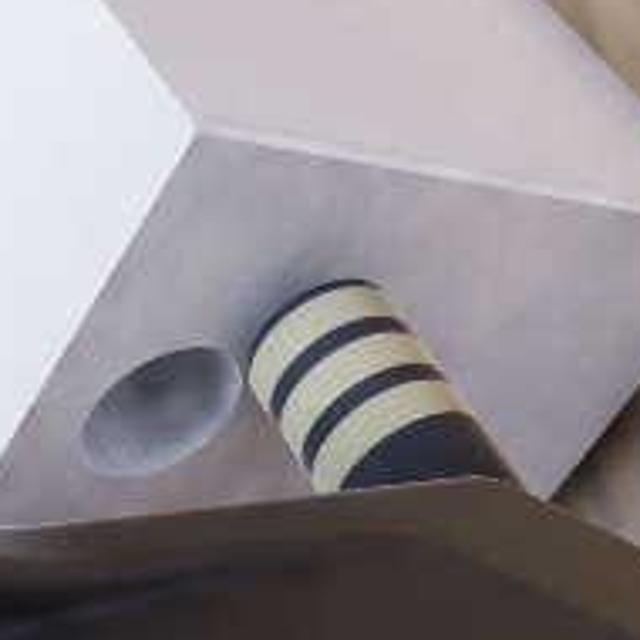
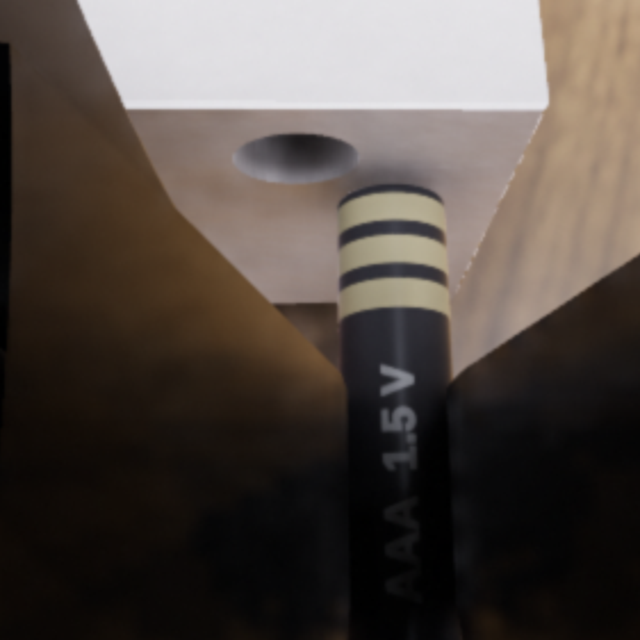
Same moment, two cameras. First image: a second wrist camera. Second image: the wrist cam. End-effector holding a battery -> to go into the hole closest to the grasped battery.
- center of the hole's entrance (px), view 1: (162, 414)
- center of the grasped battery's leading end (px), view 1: (307, 325)
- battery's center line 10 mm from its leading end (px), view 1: (386, 439)
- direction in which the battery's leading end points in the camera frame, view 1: [-0.47, -0.70, 0.54]
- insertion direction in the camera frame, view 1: [-0.49, -0.69, 0.53]
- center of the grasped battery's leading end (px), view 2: (390, 193)
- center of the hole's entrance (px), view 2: (296, 159)
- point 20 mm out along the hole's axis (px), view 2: (300, 378)
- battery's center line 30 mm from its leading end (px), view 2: (400, 517)
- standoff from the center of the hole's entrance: 1.1 mm
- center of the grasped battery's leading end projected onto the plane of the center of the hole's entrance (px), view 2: (390, 183)
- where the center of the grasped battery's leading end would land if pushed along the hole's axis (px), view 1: (299, 313)
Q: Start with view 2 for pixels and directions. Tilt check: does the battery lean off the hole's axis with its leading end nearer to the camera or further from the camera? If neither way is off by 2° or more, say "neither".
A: neither
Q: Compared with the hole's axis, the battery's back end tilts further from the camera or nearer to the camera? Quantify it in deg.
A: nearer, 1°
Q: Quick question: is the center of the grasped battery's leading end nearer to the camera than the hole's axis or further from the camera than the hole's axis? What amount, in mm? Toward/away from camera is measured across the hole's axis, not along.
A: further, 6.3 mm
